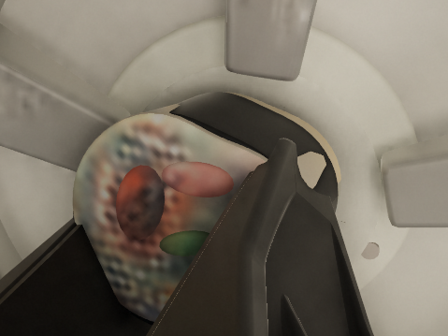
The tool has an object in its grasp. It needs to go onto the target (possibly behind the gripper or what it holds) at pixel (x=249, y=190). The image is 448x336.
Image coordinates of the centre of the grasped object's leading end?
(246, 189)
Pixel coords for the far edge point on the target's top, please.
(216, 297)
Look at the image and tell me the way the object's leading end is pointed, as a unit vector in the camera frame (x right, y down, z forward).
[0.27, -0.34, 0.90]
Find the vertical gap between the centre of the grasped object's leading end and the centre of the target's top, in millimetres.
4.0 mm
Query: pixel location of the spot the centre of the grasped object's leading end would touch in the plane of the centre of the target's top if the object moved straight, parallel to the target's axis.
(249, 179)
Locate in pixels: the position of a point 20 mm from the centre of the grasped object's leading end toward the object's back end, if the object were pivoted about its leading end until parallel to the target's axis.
(227, 251)
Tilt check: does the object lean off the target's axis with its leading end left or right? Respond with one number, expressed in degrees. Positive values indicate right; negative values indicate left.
9.9
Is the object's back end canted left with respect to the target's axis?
yes
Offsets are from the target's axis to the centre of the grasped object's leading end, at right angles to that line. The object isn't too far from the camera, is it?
No, it isn't.
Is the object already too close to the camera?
Yes
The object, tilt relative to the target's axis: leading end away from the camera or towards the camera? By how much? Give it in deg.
away, 0.7°
